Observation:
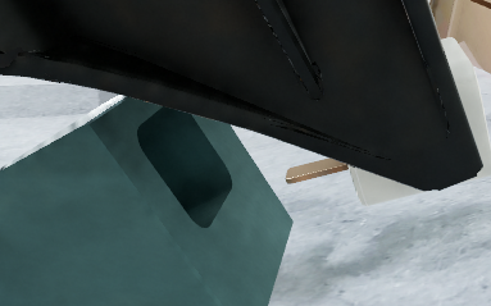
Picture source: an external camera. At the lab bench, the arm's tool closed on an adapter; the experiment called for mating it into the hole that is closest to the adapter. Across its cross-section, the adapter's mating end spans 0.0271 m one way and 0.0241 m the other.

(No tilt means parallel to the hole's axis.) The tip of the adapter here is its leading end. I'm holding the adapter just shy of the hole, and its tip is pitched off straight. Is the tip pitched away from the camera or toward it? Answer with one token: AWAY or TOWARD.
TOWARD

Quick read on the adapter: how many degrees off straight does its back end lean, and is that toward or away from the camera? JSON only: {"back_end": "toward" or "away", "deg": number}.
{"back_end": "away", "deg": 4.9}

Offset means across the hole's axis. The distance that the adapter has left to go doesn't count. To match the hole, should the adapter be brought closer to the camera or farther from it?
Closer

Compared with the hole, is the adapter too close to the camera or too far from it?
Too far

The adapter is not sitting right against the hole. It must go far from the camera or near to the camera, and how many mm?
Near to the camera, by 3.4 mm.

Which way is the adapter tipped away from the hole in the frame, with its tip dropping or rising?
rising

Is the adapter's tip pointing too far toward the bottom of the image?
No

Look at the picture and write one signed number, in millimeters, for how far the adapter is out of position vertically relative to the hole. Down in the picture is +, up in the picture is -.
+7.3 mm

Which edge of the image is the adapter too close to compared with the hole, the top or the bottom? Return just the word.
bottom

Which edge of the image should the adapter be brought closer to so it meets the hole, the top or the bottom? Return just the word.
top
